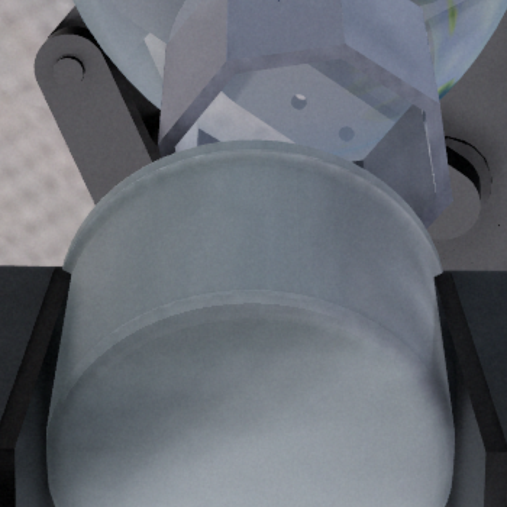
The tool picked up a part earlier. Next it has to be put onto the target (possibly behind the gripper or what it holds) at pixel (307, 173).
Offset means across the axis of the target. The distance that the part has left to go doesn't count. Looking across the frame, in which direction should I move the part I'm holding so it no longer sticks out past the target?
To the right.
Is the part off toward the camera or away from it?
away
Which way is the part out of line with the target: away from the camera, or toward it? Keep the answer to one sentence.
It is out of line away from the camera.
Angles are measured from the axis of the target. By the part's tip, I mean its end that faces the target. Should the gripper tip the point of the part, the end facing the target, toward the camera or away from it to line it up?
Toward the camera
